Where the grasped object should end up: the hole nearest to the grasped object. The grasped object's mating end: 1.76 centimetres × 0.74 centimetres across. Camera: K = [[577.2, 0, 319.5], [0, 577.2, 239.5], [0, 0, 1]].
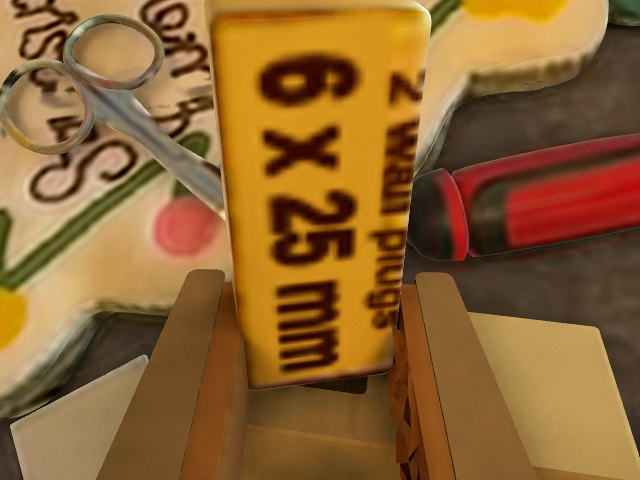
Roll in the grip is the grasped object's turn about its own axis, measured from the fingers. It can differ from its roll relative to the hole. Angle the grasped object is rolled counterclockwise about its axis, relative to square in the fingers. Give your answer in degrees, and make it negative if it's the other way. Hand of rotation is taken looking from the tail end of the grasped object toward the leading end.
11.1

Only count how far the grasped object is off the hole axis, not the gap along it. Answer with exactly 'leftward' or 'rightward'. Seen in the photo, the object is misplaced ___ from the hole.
rightward

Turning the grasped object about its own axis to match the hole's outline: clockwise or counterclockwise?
Clockwise

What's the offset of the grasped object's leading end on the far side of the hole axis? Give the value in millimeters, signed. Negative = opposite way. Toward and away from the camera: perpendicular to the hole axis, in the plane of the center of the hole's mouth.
-3.7

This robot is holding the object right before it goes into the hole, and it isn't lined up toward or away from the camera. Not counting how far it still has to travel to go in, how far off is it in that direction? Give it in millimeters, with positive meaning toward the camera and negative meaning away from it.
+3.7 mm

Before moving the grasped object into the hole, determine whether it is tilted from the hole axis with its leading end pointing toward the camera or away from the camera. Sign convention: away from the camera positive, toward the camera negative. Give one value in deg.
-0.4

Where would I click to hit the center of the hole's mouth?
(295, 357)

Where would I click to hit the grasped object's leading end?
(314, 362)

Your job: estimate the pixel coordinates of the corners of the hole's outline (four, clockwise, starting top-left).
(233, 324), (372, 342), (366, 395), (213, 374)

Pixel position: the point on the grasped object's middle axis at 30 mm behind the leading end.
(318, 132)

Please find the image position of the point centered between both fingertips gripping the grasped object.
(319, 318)

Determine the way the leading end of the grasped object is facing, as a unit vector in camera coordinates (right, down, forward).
[-0.02, 0.81, 0.59]

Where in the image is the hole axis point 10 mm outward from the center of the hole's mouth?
(294, 299)

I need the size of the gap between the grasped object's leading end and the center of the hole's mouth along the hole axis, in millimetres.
3.2 mm

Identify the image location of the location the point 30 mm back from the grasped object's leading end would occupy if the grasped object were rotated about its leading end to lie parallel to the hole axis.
(317, 133)

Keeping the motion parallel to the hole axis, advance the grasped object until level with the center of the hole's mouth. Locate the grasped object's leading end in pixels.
(314, 380)

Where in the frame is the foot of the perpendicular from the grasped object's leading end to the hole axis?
(295, 339)

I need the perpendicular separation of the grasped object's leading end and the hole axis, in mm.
4.3 mm
